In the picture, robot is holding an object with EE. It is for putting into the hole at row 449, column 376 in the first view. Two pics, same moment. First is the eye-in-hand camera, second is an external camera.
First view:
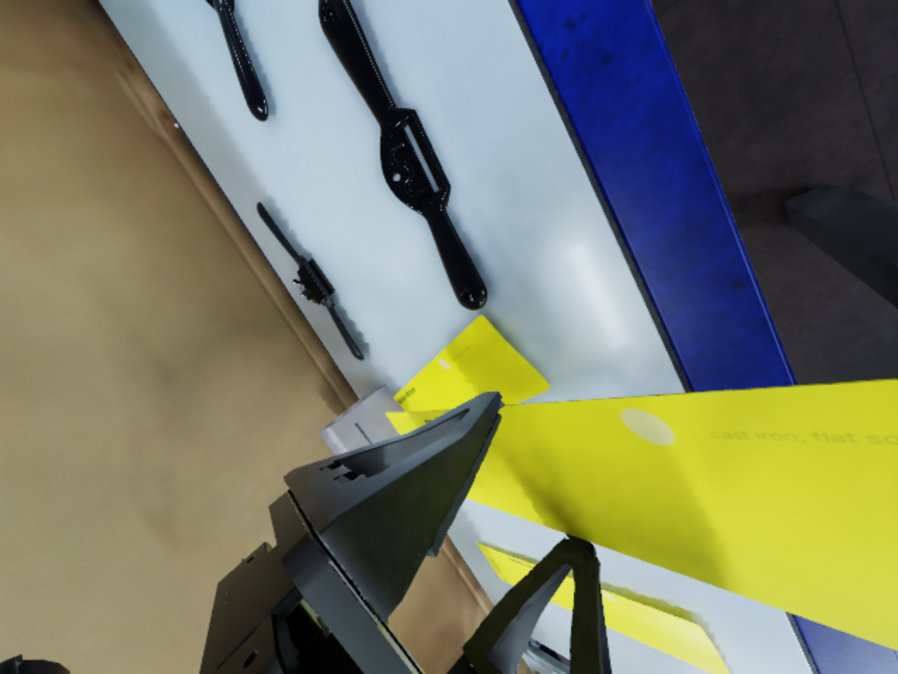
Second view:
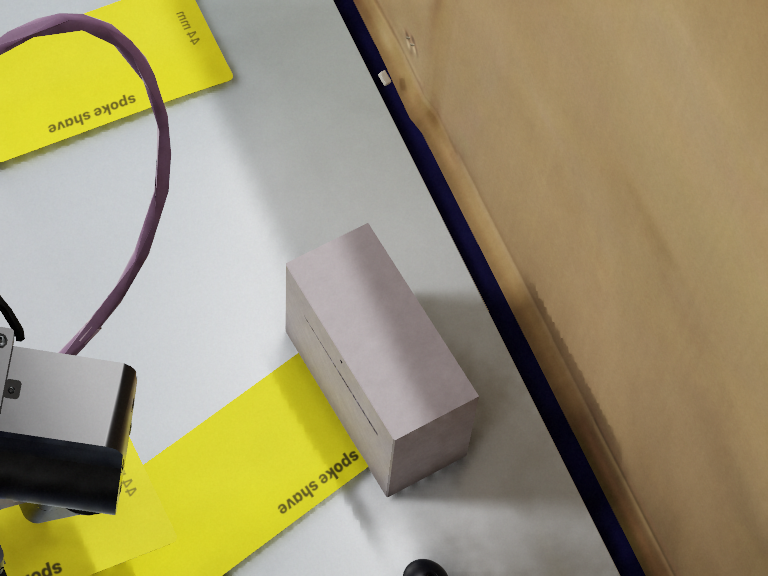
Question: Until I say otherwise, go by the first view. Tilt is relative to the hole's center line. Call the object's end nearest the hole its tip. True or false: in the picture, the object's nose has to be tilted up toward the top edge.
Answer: False
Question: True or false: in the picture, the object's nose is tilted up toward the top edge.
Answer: True
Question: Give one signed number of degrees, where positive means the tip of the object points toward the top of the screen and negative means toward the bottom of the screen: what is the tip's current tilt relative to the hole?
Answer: 7
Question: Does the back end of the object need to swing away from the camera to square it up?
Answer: Yes
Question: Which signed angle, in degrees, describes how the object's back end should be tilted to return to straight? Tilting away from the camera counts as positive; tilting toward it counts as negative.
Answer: +4°
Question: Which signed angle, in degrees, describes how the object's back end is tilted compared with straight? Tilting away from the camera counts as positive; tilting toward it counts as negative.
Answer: -4°
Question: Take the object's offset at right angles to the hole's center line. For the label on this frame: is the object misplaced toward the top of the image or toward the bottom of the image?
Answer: Bottom
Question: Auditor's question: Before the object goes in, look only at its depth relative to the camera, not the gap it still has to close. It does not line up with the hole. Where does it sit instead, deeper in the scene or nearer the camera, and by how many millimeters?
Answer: Nearer the camera, 19.1 mm
